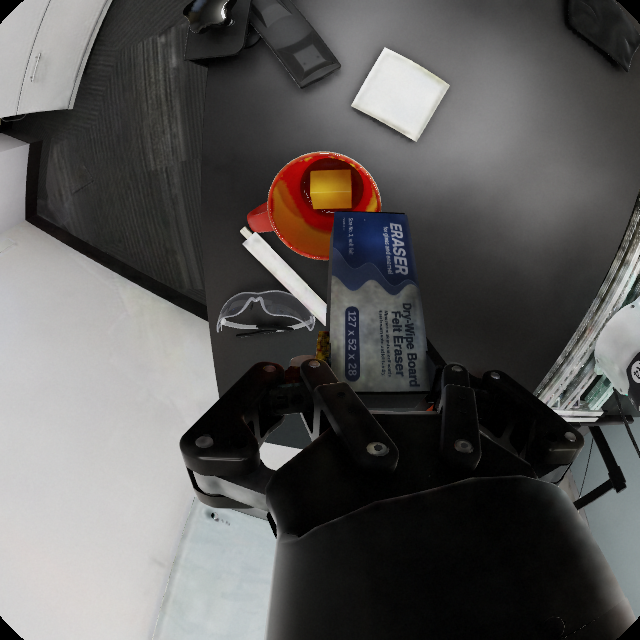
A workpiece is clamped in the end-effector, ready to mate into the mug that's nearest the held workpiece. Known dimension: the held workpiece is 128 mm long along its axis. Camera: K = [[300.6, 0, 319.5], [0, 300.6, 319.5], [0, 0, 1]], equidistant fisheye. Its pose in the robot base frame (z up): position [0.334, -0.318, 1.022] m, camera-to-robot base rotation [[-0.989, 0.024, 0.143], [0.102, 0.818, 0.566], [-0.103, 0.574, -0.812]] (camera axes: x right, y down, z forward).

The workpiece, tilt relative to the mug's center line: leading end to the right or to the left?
left
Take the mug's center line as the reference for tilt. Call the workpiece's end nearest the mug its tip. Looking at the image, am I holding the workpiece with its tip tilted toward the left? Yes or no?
Yes
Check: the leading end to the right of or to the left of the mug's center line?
right
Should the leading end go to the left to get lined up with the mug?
yes
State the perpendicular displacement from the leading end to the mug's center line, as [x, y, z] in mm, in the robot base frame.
[32.3, -11.4, 0.0]
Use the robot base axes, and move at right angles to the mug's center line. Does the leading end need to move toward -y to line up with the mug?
yes
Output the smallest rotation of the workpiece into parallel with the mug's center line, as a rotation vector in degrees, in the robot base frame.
[24, 2, 0]
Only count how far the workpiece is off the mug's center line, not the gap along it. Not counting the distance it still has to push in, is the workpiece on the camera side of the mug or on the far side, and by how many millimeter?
On the far side, 6 mm.
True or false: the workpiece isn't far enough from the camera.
False
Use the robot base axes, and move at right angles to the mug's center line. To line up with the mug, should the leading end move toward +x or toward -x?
+x
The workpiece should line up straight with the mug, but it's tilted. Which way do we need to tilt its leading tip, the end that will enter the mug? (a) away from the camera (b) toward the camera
a
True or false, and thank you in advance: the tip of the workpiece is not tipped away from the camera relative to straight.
True
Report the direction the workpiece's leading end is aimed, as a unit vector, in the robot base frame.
[0.03, -0.41, -0.91]
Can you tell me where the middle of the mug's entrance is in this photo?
(323, 208)
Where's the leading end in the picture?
(366, 225)
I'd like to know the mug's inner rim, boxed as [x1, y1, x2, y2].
[270, 155, 377, 257]
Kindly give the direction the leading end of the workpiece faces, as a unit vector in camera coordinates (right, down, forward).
[0.02, -0.86, 0.51]
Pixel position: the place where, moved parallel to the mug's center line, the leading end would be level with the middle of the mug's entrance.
(365, 220)
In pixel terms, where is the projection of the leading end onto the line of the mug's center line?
(321, 213)
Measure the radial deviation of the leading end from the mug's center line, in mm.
34 mm
